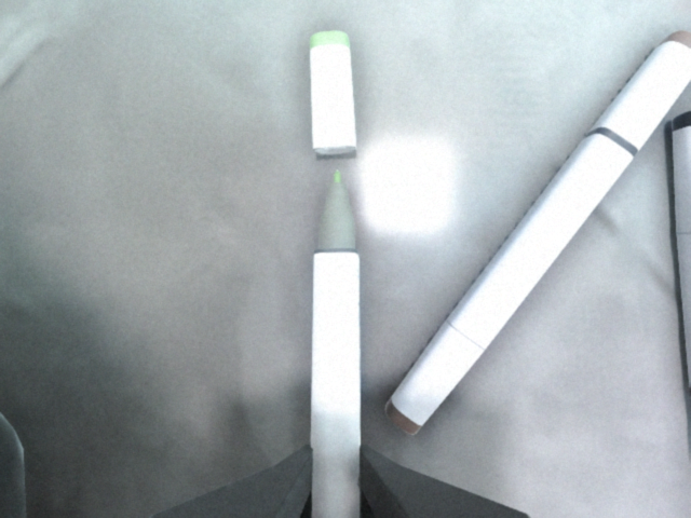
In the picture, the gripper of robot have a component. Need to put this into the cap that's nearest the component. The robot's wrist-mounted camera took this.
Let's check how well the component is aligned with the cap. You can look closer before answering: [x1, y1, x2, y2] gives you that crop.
[270, 100, 420, 250]
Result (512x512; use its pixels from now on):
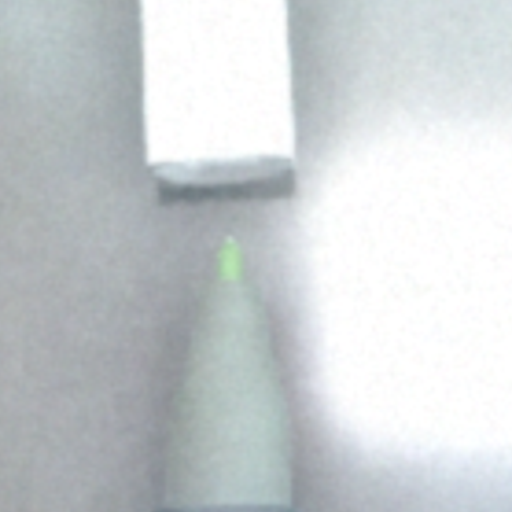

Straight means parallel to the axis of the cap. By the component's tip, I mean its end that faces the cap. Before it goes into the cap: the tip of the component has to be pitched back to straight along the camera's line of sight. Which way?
Toward the lens

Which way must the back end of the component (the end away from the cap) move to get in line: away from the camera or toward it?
Away from the camera

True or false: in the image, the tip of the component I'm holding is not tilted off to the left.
True

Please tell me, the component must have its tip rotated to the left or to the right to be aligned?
To the left.
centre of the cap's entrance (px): (222, 172)
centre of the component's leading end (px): (230, 235)
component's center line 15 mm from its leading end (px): (229, 378)
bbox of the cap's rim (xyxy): [160, 159, 285, 184]
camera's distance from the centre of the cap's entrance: 15.6 cm
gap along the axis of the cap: 6.2 mm
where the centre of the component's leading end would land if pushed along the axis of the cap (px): (227, 173)
